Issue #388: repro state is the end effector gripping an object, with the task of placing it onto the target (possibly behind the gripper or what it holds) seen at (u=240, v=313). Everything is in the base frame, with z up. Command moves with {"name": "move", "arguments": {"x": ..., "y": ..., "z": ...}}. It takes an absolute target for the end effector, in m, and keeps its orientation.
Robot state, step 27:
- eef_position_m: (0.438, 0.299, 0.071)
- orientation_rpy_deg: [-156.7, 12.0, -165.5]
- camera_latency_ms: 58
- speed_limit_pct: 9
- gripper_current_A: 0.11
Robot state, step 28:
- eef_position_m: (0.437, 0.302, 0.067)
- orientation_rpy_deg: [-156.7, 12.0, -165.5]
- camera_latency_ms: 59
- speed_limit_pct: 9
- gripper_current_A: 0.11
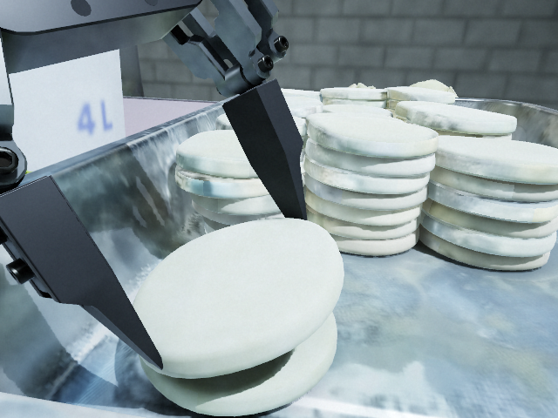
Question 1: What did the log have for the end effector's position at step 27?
(0.438, 0.299, 0.071)

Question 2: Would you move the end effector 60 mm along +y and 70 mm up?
{"name": "move", "arguments": {"x": 0.437, "y": 0.362, "z": 0.137}}
